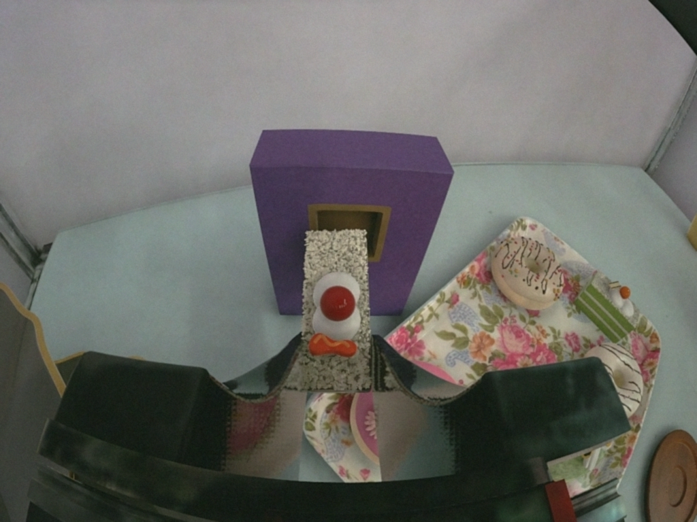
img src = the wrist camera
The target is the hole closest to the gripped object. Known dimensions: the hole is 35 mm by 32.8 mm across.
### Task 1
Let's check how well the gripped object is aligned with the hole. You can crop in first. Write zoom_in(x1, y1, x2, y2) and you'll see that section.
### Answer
zoom_in(180, 200, 490, 510)
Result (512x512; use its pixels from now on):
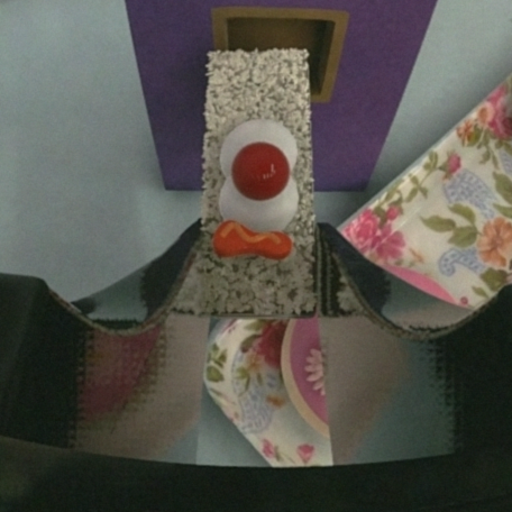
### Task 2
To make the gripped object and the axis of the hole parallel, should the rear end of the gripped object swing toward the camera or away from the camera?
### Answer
Toward
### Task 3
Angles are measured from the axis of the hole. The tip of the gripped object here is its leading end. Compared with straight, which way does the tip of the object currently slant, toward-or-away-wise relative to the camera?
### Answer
Toward the camera
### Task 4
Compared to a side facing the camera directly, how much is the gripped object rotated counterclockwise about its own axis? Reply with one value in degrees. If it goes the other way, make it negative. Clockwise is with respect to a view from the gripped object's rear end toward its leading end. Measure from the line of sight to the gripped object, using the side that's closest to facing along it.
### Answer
5
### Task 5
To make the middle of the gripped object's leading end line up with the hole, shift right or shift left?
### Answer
Right
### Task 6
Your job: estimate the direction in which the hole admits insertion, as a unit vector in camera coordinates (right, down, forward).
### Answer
[-0.03, -0.78, 0.63]
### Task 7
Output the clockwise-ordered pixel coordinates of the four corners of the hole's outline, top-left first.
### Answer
(224, 16), (336, 19), (321, 95), (225, 93)
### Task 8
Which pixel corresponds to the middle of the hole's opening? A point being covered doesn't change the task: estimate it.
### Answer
(276, 59)
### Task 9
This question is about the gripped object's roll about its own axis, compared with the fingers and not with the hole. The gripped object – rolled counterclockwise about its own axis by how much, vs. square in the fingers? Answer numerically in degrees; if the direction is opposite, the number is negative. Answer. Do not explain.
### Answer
5
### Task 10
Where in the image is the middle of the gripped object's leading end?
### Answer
(261, 73)
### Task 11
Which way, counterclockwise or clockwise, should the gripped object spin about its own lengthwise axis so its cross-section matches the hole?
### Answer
Clockwise
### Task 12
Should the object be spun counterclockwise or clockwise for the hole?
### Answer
Clockwise
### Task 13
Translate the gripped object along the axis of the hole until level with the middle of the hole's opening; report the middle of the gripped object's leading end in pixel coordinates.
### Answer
(261, 59)
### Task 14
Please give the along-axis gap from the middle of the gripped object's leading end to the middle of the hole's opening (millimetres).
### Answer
6.0
